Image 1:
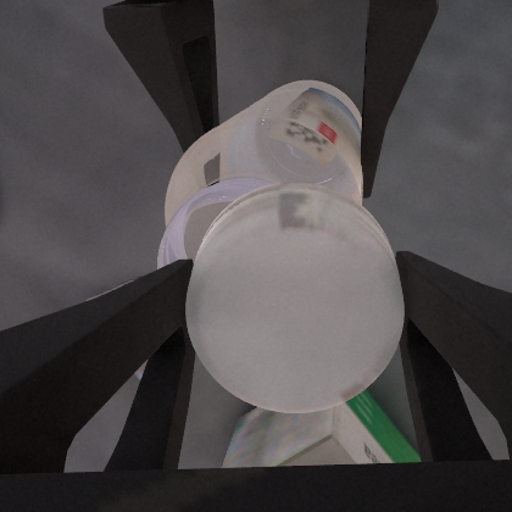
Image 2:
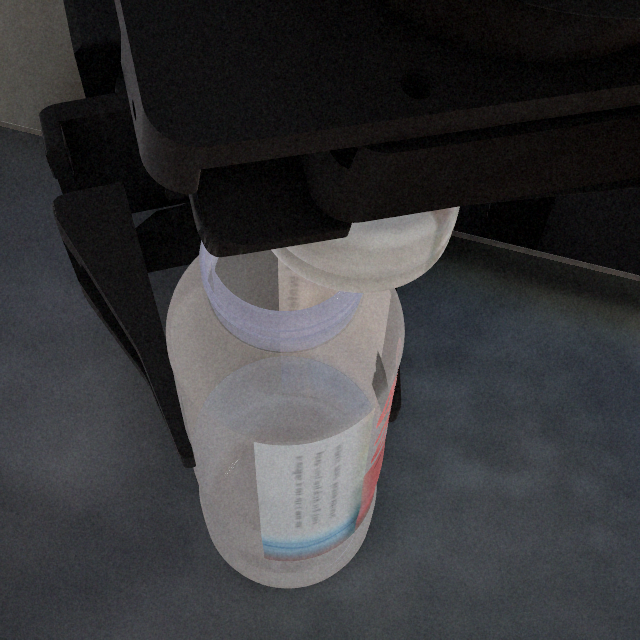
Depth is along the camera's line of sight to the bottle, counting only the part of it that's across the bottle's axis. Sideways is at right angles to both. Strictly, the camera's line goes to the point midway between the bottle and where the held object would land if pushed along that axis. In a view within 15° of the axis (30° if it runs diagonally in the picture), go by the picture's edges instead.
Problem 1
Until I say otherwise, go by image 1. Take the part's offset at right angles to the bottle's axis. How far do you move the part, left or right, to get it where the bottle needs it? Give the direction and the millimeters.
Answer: 13.1 mm left
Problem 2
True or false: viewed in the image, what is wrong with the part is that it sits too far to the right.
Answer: True
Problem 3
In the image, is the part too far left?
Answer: No
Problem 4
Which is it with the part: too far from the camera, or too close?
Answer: Too close to the camera, 7.4 mm.
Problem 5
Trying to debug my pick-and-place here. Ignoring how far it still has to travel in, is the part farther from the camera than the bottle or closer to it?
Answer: Closer
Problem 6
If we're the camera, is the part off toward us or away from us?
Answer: toward us
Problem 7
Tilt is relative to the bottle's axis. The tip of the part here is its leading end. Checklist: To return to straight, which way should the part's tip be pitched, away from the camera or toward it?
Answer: The tip should be pitched 3° toward the camera.
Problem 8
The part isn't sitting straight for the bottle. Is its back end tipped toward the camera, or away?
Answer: Toward
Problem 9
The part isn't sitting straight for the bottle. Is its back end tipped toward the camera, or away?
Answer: Toward
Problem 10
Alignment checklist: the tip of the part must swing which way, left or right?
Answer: right
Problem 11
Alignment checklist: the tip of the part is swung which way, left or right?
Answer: left
